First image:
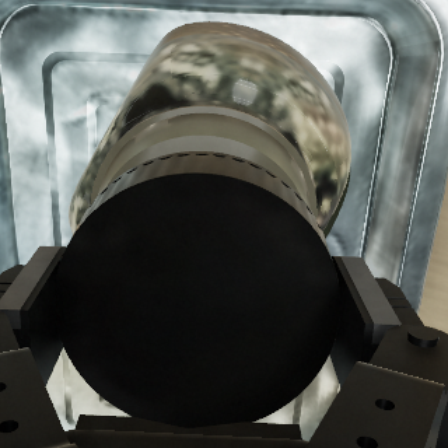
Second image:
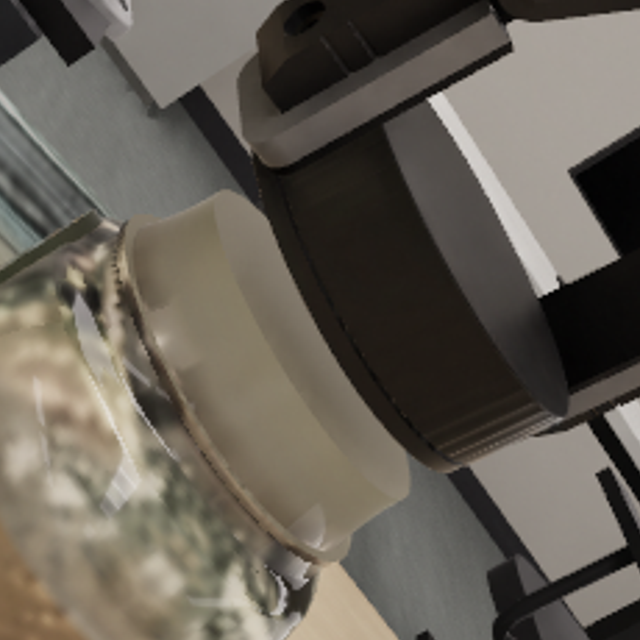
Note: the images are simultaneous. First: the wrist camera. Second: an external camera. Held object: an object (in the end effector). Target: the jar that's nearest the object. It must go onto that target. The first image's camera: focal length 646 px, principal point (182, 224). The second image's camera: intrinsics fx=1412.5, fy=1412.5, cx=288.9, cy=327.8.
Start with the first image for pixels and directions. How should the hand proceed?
Swing the object's tail end 6° to the far side, pivoting on its leading end. Move the object 5.6 mm to the near side. Then push it straight on.
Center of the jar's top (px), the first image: (200, 238)
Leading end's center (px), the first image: (198, 276)
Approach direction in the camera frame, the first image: [0.06, -0.43, 0.90]
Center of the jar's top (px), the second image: (316, 341)
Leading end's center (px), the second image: (361, 287)
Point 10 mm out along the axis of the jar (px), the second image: (371, 307)
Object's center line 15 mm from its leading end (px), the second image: (445, 243)
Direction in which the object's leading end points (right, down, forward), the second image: [-0.84, 0.44, 0.30]
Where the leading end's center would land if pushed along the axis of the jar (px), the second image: (309, 318)
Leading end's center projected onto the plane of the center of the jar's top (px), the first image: (199, 258)
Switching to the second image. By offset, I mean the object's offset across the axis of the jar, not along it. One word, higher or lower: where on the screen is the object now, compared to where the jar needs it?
higher
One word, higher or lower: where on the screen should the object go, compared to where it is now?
lower
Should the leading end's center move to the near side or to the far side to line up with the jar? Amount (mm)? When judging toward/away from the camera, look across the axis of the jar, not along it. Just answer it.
Near side, 4.4 mm
